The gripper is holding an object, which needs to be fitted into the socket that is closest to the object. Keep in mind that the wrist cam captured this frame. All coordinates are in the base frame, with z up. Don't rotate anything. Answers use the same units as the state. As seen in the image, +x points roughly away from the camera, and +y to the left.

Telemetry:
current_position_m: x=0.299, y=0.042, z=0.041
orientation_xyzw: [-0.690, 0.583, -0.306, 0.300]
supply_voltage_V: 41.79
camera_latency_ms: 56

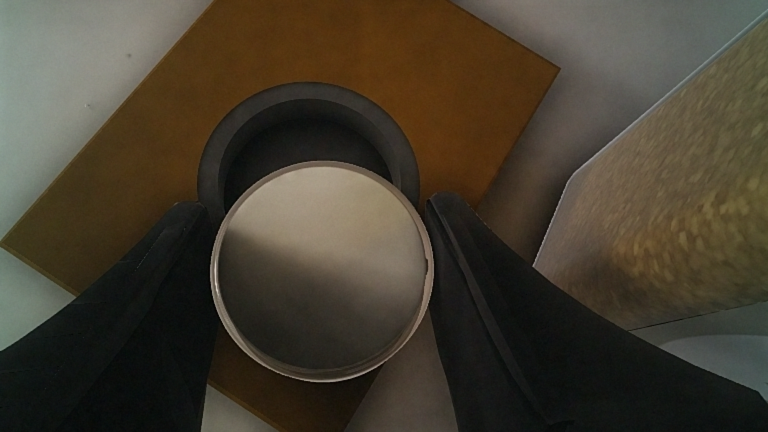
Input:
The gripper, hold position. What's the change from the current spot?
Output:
x=0.000, y=0.000, z=0.000

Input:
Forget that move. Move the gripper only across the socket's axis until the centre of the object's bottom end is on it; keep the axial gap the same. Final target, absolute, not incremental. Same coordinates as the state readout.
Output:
x=0.322, y=0.047, z=0.041
